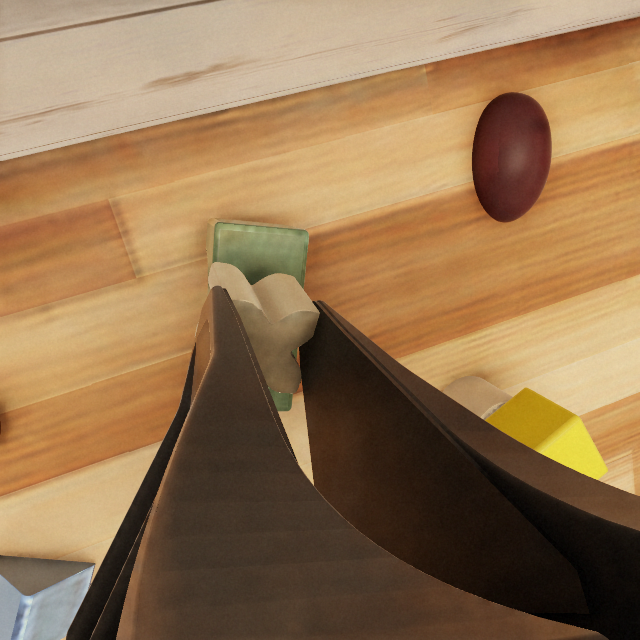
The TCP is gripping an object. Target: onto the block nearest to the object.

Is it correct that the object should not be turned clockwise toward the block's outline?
Yes
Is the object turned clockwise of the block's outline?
Yes.
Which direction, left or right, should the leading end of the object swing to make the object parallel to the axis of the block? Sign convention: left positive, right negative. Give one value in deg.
-2
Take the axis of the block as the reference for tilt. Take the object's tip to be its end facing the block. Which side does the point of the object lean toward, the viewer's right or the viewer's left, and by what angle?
The viewer's left, 2°
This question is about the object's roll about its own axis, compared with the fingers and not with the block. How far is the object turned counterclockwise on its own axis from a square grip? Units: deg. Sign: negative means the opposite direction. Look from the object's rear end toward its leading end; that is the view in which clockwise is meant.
-1
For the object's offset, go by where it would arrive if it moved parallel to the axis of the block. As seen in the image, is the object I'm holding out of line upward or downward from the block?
upward
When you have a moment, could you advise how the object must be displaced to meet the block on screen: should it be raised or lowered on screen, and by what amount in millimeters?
Lowered, 9.1 mm
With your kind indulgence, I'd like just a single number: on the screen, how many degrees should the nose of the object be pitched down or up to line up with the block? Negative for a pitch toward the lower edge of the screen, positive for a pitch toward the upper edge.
-12°
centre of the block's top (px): [256, 323]
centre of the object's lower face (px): [245, 307]
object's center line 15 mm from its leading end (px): [255, 331]
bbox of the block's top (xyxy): [202, 222, 310, 413]
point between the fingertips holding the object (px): [260, 302]
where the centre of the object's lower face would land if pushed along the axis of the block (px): [237, 296]
